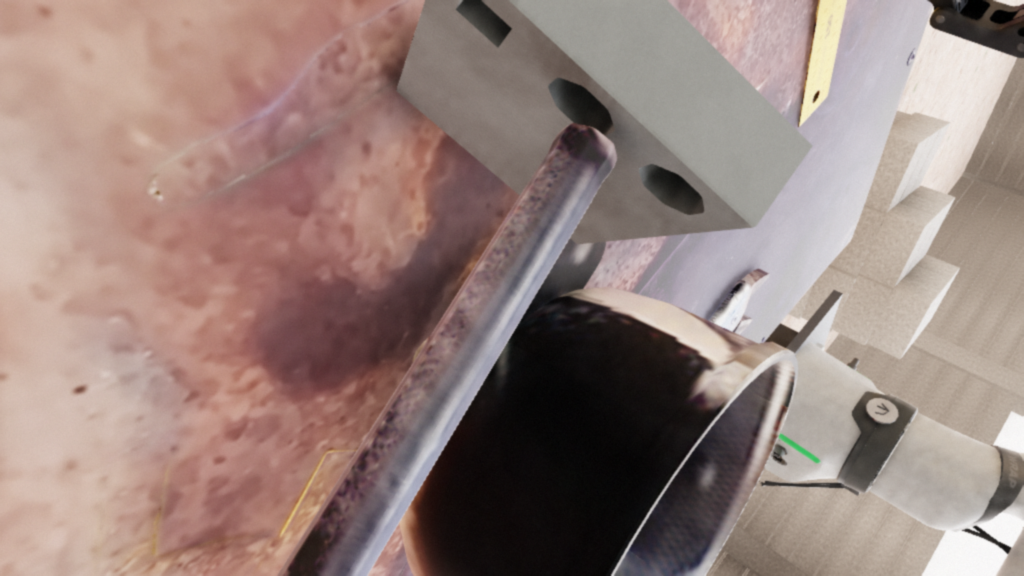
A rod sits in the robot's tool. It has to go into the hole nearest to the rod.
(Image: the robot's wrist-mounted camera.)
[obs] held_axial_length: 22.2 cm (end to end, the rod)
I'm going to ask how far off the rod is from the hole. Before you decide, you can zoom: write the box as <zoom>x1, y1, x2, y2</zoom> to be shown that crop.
<zoom>350, 40, 740, 430</zoom>
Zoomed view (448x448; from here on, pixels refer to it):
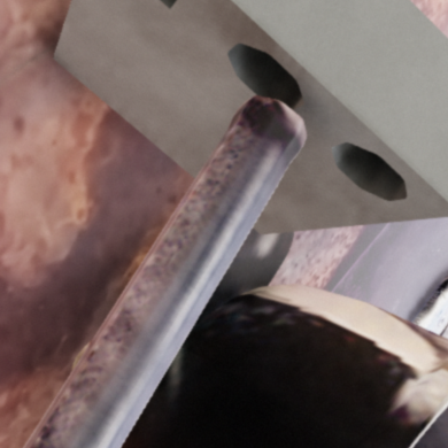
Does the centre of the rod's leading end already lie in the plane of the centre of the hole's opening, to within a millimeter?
No
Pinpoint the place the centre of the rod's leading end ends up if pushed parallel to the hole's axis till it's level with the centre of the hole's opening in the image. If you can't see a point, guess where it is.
(294, 93)
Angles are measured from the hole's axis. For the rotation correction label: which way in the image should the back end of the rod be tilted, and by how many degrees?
Left, 5°
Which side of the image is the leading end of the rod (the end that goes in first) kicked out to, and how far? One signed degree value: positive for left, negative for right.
5°
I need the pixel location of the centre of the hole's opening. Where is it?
(265, 78)
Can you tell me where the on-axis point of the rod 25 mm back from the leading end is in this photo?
(204, 233)
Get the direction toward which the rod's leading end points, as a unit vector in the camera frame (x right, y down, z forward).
[0.50, -0.82, 0.27]
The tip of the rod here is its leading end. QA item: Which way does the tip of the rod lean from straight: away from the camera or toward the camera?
The tip leans 9° away from the camera.
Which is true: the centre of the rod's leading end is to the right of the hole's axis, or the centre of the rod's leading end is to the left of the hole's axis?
Right
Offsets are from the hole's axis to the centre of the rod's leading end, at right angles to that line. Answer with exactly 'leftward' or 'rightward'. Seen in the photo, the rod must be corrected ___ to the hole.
leftward
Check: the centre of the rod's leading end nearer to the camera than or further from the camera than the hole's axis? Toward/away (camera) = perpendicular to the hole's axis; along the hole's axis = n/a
Nearer
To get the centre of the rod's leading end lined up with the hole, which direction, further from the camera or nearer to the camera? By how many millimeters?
2.5 mm further
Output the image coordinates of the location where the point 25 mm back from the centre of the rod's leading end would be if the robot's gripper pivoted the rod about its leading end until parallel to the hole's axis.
(189, 230)
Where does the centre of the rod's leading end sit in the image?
(277, 115)
